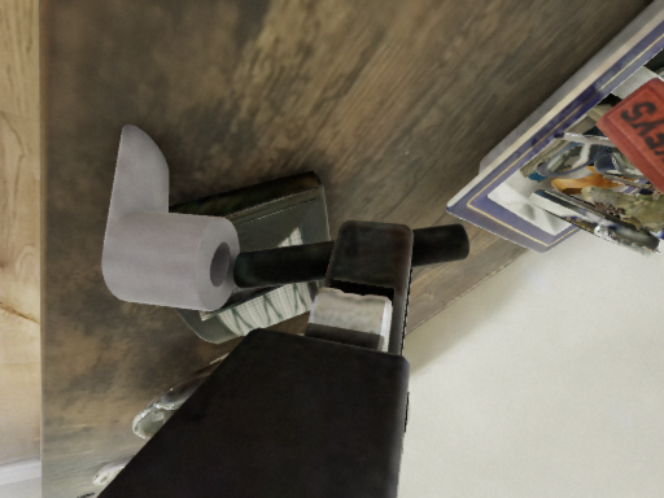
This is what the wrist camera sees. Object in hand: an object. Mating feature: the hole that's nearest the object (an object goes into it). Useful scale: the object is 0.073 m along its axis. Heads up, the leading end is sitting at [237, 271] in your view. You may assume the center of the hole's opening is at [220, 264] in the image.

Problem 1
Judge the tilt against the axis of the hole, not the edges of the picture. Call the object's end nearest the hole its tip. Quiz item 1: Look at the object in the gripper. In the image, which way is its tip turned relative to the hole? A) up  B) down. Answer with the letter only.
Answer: B
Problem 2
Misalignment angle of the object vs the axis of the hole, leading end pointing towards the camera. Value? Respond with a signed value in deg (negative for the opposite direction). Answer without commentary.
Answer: -3.1
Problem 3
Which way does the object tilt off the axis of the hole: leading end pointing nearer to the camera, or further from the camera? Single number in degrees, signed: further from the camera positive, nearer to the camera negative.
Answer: 3.1
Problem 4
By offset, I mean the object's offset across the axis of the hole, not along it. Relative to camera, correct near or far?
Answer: Near
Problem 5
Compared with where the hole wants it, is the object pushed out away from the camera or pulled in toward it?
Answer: Pushed out
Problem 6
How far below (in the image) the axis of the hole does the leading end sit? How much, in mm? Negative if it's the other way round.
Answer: 1.6
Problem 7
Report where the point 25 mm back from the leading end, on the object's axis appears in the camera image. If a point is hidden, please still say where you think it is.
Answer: [311, 261]
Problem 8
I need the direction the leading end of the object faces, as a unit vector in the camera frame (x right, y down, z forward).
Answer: [-0.98, 0.13, 0.15]
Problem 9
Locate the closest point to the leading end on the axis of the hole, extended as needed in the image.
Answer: [226, 264]
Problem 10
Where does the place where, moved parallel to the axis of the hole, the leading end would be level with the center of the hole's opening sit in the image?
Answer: [232, 270]
